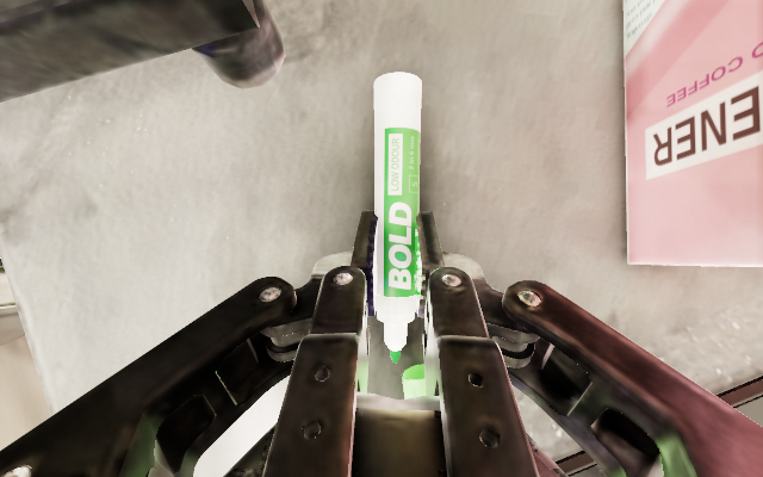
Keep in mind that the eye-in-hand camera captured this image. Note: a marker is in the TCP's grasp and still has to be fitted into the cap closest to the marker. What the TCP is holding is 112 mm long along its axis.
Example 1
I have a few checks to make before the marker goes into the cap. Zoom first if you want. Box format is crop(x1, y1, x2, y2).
crop(330, 290, 460, 420)
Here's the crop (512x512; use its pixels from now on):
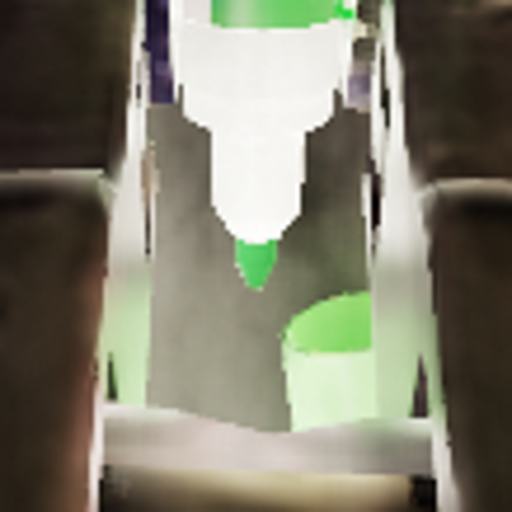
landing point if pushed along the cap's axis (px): (264, 325)
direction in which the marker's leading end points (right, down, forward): [0.00, 1.00, 0.08]
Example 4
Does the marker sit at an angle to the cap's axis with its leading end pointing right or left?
left
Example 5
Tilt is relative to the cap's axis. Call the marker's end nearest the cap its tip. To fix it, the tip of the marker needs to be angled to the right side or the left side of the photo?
It needs to be angled to the right side.
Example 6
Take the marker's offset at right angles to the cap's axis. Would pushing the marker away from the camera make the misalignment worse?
Yes
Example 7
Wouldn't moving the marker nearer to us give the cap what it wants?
Yes
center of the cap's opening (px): (353, 321)
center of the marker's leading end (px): (256, 285)
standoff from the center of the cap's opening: 4 mm
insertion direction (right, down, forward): [0.21, 0.98, -0.07]
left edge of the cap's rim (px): (287, 335)
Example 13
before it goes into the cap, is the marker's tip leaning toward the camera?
no
